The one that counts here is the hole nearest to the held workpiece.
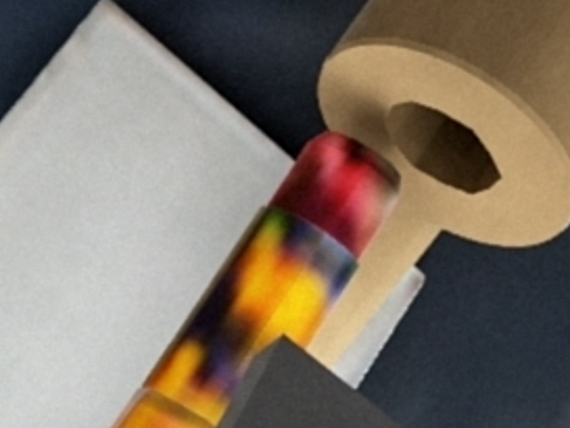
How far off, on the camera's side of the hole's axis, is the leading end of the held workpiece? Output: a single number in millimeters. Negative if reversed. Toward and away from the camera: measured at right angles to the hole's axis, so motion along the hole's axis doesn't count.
-2

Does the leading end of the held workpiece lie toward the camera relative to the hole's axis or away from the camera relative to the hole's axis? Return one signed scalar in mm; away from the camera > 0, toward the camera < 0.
2

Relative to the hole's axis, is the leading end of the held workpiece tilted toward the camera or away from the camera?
Toward

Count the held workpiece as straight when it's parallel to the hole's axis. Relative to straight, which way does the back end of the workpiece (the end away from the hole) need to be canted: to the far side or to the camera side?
Camera side

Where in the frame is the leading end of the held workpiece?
(365,155)

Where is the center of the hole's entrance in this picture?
(441,148)

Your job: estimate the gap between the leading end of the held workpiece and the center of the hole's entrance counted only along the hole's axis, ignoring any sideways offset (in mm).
3

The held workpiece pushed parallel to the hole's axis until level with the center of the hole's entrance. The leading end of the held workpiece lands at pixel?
(386,124)
